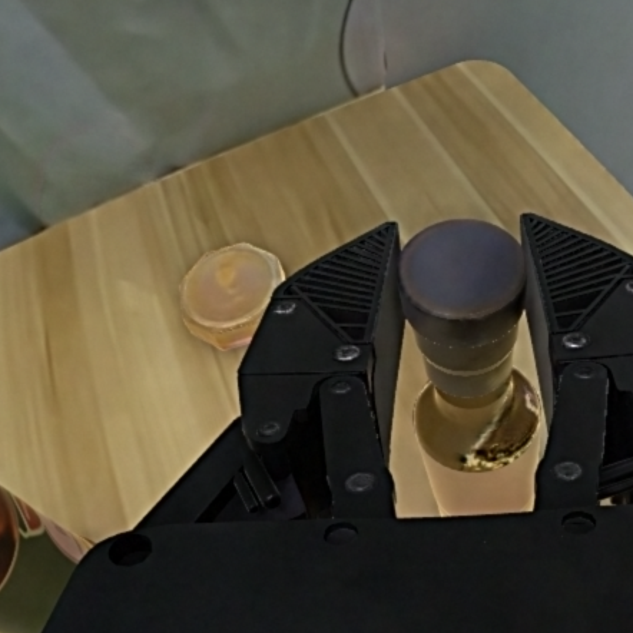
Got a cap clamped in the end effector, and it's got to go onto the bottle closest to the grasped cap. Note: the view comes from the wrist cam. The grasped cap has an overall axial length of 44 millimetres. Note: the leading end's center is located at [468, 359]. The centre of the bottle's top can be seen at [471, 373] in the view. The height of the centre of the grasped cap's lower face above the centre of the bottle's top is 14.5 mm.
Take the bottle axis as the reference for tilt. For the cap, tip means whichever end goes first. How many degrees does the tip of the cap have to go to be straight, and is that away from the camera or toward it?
1.6°, away from the camera

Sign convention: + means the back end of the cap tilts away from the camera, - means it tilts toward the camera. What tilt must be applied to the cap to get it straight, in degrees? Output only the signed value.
-1.6

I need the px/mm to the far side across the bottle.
2.7

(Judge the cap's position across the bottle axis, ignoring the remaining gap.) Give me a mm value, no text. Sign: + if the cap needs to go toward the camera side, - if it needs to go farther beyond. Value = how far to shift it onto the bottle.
-3

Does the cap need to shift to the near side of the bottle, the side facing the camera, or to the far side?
far

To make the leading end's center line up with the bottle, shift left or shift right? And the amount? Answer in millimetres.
1 mm right

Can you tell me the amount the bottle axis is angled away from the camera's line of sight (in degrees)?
28.9

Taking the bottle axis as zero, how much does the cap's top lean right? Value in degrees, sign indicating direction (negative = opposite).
0.9

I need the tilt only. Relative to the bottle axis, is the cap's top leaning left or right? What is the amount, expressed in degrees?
0.9 degrees right

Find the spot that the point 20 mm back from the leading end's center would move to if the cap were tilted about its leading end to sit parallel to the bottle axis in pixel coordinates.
[464, 323]

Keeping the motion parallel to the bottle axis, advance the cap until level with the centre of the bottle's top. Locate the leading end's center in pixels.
[471, 382]

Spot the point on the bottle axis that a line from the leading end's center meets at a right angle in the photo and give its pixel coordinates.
[469, 350]
